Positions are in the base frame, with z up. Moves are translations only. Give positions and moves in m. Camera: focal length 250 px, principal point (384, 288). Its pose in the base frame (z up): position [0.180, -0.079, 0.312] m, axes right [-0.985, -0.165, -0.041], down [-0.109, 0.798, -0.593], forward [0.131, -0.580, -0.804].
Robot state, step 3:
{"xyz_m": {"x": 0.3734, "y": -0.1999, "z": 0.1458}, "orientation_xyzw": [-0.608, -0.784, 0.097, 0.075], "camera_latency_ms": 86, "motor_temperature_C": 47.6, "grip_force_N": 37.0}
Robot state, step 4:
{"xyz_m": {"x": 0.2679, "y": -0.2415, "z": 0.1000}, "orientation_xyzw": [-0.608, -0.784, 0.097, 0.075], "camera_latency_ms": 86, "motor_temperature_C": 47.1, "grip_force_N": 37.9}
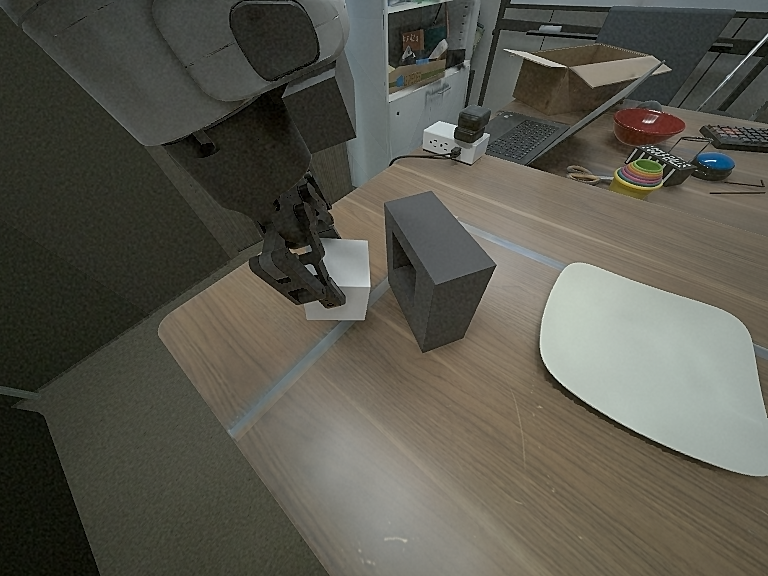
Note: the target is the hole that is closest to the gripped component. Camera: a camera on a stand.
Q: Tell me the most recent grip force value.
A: 37.9 N
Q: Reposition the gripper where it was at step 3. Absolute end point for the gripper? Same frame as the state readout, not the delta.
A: {"x": 0.3734, "y": -0.1999, "z": 0.1458}
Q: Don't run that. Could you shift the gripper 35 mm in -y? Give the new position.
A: {"x": 0.2679, "y": -0.2765, "z": 0.1000}
